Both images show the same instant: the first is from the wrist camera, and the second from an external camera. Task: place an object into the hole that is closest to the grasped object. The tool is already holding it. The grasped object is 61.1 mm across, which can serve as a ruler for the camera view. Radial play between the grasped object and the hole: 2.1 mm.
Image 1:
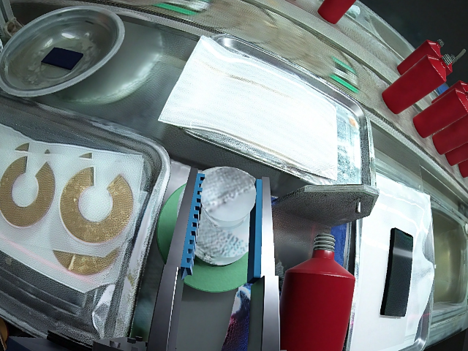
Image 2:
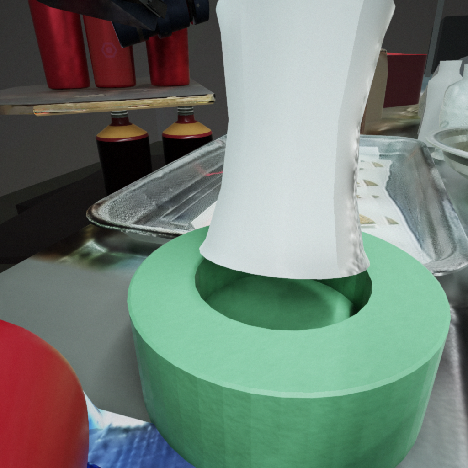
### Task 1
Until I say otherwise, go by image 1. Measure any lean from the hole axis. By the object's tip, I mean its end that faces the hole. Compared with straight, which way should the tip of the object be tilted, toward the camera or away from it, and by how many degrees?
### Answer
Toward the camera, 11°
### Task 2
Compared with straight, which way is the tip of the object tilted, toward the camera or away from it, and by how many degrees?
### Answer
Away from the camera, 11°
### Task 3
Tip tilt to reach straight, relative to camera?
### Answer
11° toward the camera.
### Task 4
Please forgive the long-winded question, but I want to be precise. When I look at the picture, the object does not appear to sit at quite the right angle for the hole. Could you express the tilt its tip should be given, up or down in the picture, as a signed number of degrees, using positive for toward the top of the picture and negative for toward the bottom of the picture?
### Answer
+8°
